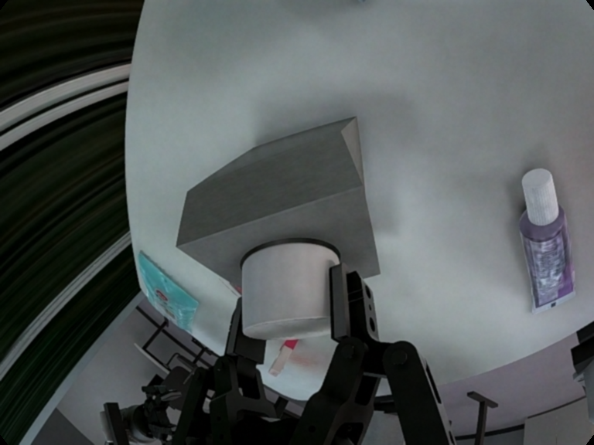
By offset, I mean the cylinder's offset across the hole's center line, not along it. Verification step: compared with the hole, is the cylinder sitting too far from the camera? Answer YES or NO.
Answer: NO
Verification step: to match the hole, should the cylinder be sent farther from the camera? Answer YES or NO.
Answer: YES
